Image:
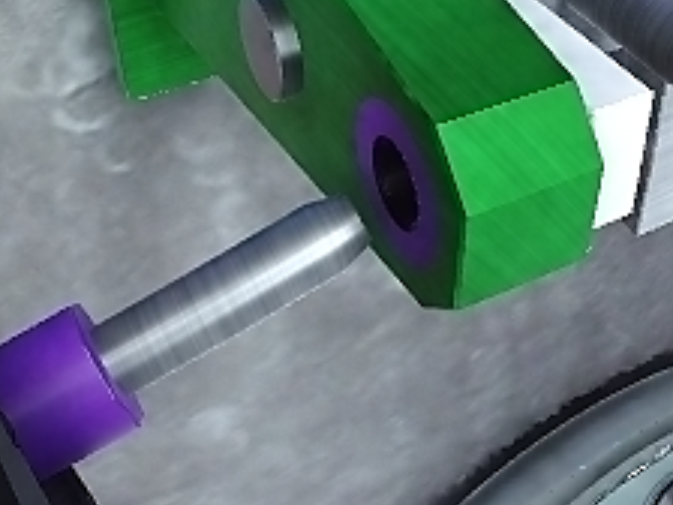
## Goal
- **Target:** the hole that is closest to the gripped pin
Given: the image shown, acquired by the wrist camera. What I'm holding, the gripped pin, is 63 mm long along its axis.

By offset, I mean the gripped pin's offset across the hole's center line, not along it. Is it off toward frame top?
No
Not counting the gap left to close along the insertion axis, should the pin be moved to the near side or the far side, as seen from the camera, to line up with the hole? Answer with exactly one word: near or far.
near
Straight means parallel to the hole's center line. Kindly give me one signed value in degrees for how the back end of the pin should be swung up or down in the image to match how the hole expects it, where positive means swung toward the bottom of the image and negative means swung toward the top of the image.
-12°
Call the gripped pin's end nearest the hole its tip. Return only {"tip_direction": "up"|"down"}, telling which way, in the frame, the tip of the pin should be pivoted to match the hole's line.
{"tip_direction": "down"}
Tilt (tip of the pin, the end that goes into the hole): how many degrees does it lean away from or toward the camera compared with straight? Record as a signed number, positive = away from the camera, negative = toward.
-8°
